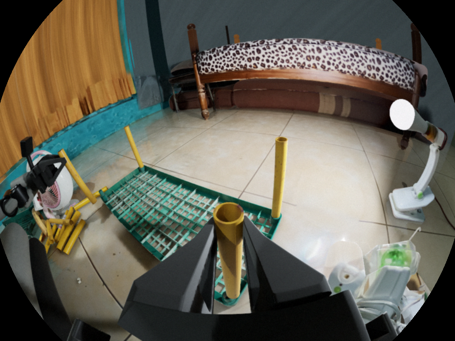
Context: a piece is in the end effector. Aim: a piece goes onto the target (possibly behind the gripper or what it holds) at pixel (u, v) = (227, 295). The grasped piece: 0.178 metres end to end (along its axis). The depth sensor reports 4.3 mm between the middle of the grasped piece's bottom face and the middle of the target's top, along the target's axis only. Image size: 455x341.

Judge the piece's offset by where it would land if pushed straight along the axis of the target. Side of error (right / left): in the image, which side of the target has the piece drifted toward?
Right
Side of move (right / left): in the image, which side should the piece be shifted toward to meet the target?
Left
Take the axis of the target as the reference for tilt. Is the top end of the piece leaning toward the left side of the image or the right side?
Right side
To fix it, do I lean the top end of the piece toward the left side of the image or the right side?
Left side
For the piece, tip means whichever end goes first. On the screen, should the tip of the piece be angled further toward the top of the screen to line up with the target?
Yes
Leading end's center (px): (233, 293)
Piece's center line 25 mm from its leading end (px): (232, 288)
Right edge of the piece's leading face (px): (239, 292)
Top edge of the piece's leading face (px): (232, 287)
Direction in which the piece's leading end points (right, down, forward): [0.04, 0.86, 0.51]
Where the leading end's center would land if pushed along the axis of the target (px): (233, 293)
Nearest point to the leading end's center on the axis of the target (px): (226, 294)
